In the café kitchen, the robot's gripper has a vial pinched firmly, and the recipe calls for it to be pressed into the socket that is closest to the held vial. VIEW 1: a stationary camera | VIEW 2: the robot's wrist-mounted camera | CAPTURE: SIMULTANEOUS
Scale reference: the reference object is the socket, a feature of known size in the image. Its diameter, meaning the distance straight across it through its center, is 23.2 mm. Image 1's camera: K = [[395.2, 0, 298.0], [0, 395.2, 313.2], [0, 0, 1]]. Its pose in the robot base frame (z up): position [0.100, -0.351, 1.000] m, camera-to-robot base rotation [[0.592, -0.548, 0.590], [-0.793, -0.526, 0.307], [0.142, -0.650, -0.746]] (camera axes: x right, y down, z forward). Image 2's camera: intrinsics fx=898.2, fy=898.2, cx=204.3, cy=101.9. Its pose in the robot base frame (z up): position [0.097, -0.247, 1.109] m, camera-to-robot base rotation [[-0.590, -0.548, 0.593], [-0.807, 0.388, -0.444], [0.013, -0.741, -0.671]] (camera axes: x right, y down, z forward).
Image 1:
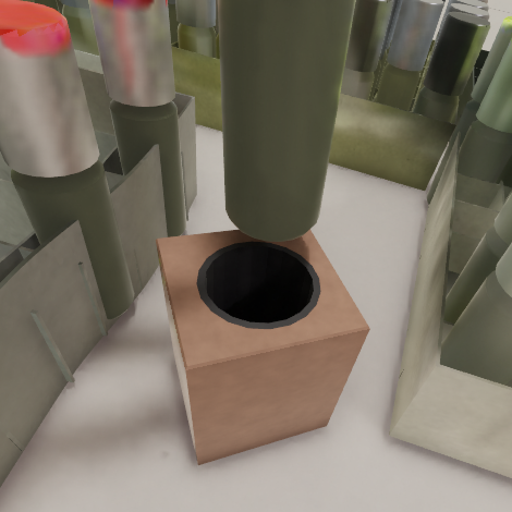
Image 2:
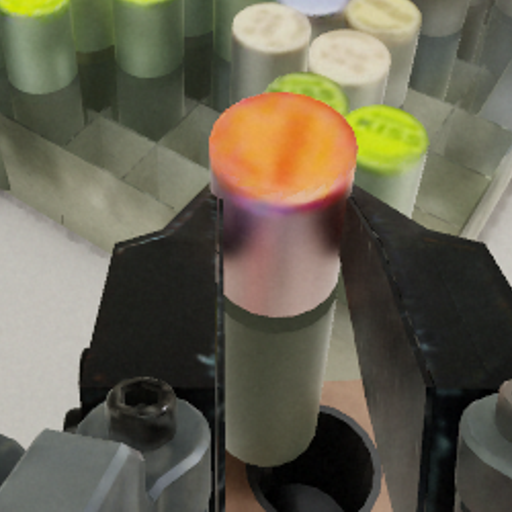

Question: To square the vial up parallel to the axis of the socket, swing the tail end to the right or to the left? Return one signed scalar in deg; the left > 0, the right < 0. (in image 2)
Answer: -1
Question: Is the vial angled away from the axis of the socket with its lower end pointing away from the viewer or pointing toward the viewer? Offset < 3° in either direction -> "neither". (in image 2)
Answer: neither
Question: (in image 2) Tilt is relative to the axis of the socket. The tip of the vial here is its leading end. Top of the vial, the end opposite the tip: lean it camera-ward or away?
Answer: Away
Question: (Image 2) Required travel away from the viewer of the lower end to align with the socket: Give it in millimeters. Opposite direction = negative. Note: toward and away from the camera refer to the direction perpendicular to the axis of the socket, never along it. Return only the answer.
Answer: -2
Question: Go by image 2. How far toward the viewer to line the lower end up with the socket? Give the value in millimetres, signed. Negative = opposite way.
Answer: 2
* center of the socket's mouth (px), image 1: (260, 281)
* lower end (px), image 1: (272, 216)
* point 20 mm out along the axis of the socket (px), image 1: (268, 201)
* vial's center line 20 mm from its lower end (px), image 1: (278, 121)
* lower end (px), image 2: (264, 420)
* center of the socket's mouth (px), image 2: (313, 465)
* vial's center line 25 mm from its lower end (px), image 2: (269, 351)
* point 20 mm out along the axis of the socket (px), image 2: (324, 413)
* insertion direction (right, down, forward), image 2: [-0.01, 0.74, 0.67]
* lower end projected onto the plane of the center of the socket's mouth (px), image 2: (261, 443)
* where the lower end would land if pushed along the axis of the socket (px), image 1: (268, 249)
